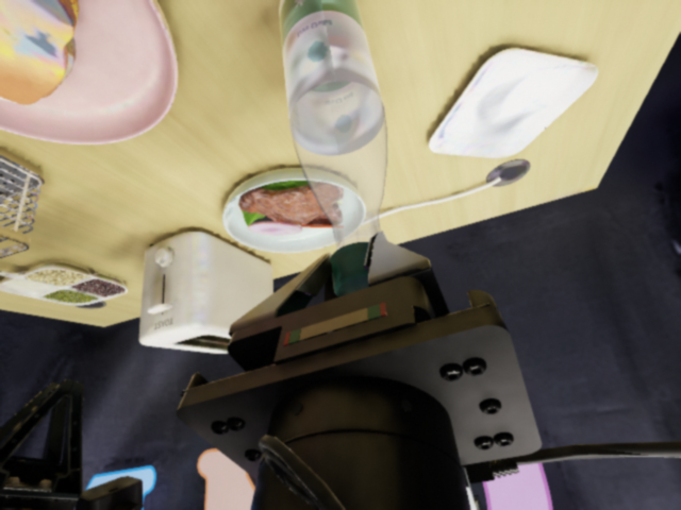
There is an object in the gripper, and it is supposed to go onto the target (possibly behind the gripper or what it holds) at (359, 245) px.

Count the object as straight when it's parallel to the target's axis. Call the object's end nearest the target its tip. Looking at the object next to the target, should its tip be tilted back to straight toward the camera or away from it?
Its tip should be tilted back toward the camera.
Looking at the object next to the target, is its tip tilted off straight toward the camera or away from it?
Its tip is tilted off away from the camera.
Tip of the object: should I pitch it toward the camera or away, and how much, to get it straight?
Toward, 11°
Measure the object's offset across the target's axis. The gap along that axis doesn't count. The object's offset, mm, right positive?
-1.6 mm
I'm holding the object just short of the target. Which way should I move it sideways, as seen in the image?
Right.
